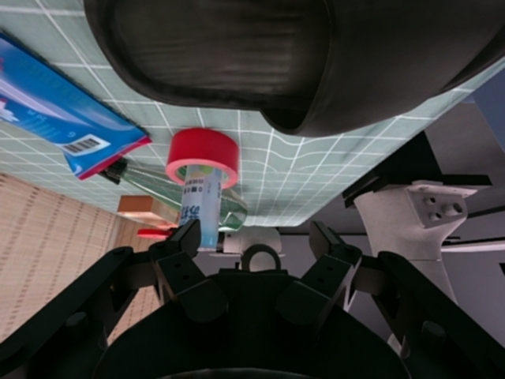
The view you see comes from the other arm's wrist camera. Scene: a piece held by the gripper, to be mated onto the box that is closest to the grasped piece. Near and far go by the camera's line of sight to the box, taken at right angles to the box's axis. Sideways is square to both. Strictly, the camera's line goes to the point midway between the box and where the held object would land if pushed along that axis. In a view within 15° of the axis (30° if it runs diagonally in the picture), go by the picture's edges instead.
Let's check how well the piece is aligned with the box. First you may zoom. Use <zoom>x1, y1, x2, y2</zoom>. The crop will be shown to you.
<zoom>90, 170, 210, 290</zoom>
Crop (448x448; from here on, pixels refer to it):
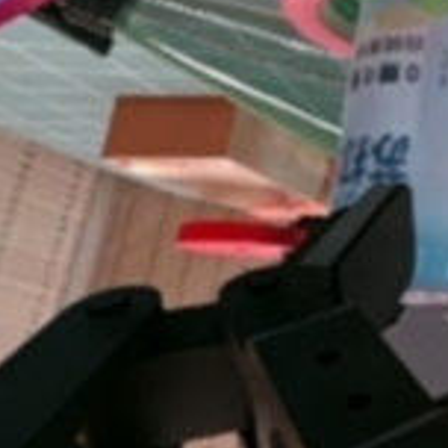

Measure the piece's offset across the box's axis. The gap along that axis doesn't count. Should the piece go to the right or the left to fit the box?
It should go to the left.

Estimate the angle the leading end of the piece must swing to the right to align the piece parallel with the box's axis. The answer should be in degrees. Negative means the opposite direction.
0

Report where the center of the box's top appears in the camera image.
[244, 194]

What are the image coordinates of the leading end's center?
[247, 230]

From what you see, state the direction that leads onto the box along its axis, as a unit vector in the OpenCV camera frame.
[0.01, -0.93, 0.37]

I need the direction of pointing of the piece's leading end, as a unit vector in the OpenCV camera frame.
[0.01, -0.93, 0.37]

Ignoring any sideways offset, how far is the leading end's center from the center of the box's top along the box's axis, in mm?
29.1 mm

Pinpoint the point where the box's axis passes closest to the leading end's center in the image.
[237, 230]

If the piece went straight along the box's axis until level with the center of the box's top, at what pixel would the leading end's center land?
[254, 195]
